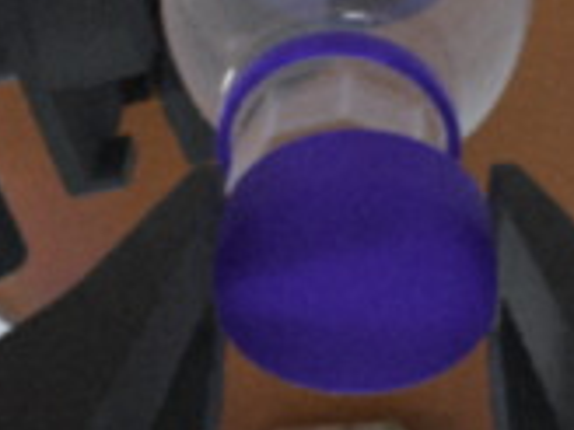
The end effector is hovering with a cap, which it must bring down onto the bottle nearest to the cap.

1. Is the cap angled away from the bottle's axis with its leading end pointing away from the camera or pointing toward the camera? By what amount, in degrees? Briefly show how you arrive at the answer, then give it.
Leading end at (356, 235)
10 mm back along its center line: (356, 299)
If it were straight, that would be at (354, 293)
The difference has a component of 5.5 px away from the camera
At about 7.34 px/mm, that's 5.5 / 7.34 = 0.7 mm
Its tail end leans asin(0.7 / 10) = 4° that way, so its leading end points toward the camera
Answer: Toward, 4°
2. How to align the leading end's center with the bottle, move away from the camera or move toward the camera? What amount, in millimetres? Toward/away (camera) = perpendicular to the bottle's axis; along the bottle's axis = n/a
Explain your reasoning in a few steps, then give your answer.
Leading end at (356, 235), bottle at (336, 201)
Gap along the axis ≈ 2.6 mm
Pushed straight on, it lands at (356, 221)
Its miss has a component of 19.2 px away from the camera
Scale that way ≈ 7.23 px/mm
Offset = 19.2 / 7.23 = 2.7 mm
Answer: Toward, 2.7 mm
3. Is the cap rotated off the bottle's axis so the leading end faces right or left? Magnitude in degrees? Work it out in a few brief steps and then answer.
Leading end at (356, 235)
10 mm back along its center line: (356, 299)
If it were straight, that would be at (354, 293)
The difference has a component of 2.0 px right
At about 9.83 px/mm, that's 2.0 / 9.83 = 0.2 mm
Its tail end leans asin(0.2 / 10) = 1° that way, so its leading end points left
Answer: Left, 1°
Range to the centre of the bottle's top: 11.8 cm
